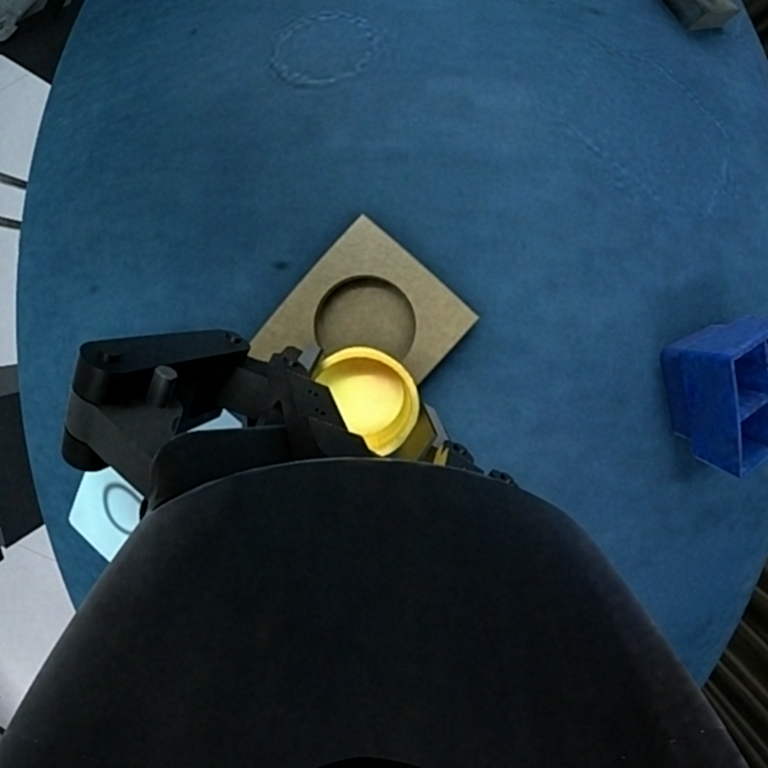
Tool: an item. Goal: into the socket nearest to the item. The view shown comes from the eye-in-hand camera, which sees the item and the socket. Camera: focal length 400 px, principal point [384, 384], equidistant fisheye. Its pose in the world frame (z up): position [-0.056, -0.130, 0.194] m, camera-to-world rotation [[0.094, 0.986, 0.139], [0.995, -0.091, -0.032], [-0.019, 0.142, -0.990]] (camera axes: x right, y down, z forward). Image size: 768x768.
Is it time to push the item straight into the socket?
Not yet. Swing the item's tail end 4° to the left and 10° toward the top of the picture, pivoting on its leading end. Move the item 1.4 mm to the right and 29.2 mm toward the top of the picture. Then slide it straight in.
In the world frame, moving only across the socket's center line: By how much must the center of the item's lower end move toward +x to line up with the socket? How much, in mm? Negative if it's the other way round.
-28.9
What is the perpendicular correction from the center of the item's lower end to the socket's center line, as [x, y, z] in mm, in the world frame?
[-28.9, 4.2, 0.0]
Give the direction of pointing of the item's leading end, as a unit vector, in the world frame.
[-0.17, -0.05, -0.98]
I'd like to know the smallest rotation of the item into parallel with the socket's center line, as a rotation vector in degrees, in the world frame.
[3, -10, 0]
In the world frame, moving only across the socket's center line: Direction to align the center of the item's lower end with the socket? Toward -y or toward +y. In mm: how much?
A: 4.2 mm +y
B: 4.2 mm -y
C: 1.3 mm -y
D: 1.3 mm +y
A
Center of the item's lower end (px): [360, 392]
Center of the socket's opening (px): [364, 325]
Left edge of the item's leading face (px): [312, 393]
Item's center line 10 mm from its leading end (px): [359, 400]
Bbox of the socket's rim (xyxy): [313, 274, 416, 377]
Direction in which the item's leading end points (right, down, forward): [-0.04, -0.30, 0.95]
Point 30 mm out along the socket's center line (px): [358, 325]
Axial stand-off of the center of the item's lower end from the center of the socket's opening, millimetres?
Can't tell exactly when looking along the axis: probably 0 to 12 mm. A side view would settle it.
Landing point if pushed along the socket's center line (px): [361, 390]
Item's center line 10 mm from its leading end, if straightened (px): [358, 396]
